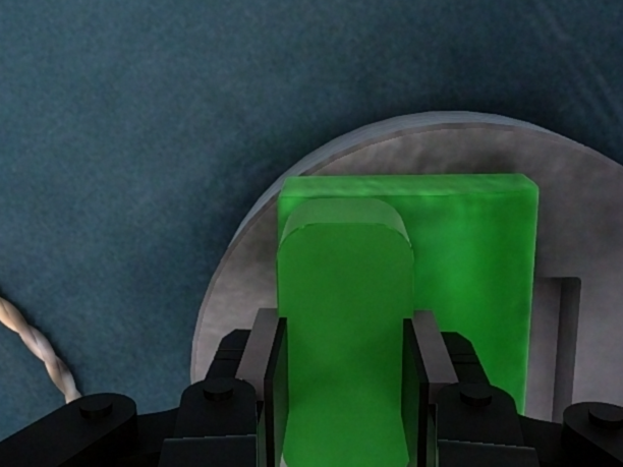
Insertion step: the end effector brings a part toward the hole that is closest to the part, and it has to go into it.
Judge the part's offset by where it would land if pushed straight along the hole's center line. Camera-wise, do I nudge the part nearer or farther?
farther

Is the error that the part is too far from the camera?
No

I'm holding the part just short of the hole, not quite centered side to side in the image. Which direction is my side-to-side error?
Leftward.

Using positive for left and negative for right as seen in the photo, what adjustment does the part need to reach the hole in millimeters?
-6 mm
